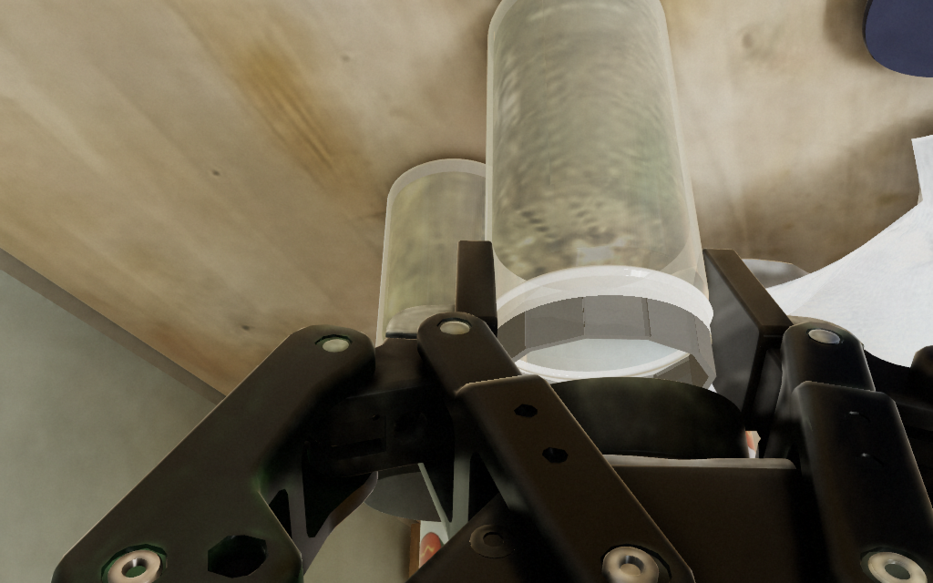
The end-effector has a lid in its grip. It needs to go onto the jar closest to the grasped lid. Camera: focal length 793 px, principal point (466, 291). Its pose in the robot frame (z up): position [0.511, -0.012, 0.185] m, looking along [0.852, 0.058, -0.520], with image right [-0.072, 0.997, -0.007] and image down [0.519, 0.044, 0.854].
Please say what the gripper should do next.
Shift the lid 1.8 mm away from the camera. Then push it straight on.

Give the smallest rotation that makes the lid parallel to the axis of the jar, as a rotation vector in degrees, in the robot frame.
[0, -1, 0]

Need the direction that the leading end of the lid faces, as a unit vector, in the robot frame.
[-0.01, 0.01, -1.00]

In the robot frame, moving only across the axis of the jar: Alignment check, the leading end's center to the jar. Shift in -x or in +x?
+x
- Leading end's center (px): (605, 431)
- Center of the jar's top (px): (599, 387)
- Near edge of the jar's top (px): (594, 335)
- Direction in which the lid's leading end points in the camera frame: [0.02, -0.86, 0.51]
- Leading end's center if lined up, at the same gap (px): (603, 435)
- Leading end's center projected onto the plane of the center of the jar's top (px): (600, 383)
